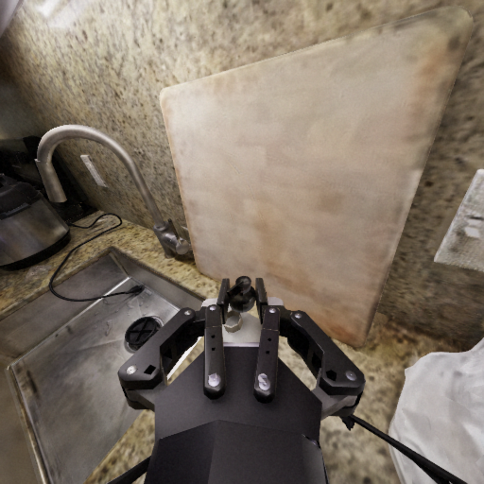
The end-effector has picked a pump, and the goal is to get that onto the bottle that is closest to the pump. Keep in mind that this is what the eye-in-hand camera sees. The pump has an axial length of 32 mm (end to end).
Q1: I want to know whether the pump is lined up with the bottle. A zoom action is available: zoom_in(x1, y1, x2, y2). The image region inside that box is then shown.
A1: zoom_in(190, 250, 290, 350)
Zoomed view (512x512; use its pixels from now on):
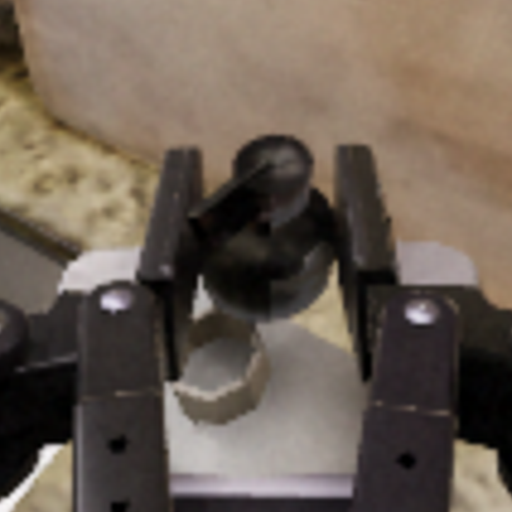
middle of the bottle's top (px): (212, 350)
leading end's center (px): (266, 268)
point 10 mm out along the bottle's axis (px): (201, 319)
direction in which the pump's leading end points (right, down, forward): [-0.03, 0.79, 0.61]
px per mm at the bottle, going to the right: 5.4
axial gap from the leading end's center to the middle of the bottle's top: 6.0 mm
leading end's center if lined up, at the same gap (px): (206, 332)
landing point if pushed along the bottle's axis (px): (271, 287)
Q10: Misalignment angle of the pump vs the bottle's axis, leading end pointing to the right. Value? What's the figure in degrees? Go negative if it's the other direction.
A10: -11
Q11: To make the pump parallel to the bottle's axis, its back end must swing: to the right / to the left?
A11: left
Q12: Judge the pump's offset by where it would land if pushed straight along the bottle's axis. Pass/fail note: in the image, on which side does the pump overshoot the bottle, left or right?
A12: Right
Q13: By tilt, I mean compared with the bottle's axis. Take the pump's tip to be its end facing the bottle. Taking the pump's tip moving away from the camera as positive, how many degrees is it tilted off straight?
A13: 4°
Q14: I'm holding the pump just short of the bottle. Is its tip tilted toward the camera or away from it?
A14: Away from the camera.
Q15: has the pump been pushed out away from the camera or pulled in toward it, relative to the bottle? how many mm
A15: pushed out away from the camera, 9.0 mm
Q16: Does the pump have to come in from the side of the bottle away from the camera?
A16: Yes
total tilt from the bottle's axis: 12°
